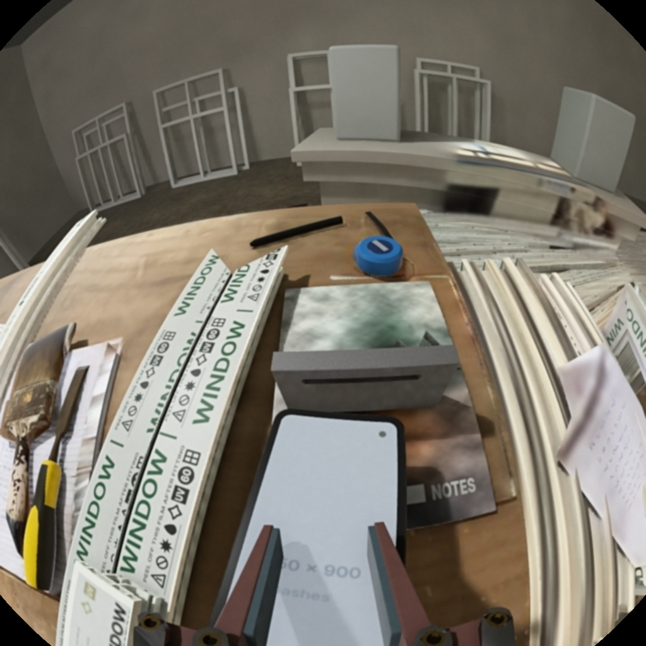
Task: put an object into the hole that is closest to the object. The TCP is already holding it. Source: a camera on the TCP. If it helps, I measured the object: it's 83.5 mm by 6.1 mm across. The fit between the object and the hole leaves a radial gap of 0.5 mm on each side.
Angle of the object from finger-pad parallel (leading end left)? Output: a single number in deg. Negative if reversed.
-9.5

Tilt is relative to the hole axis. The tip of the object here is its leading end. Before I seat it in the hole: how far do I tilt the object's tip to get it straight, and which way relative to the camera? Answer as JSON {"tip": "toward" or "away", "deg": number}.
{"tip": "toward", "deg": 15.5}

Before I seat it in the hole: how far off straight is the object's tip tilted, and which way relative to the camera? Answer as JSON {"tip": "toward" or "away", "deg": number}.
{"tip": "away", "deg": 15.5}

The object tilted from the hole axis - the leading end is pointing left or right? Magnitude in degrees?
Right, 6.0 deg

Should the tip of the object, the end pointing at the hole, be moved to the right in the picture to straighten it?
No

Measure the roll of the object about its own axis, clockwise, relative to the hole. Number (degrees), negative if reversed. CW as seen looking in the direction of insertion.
1.0
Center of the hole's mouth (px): [362, 380]
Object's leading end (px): [340, 414]
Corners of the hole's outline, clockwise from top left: [301, 379], [422, 374], [420, 379], [302, 384]
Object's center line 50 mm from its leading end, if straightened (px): [340, 490]
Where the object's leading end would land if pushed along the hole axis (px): [339, 381]
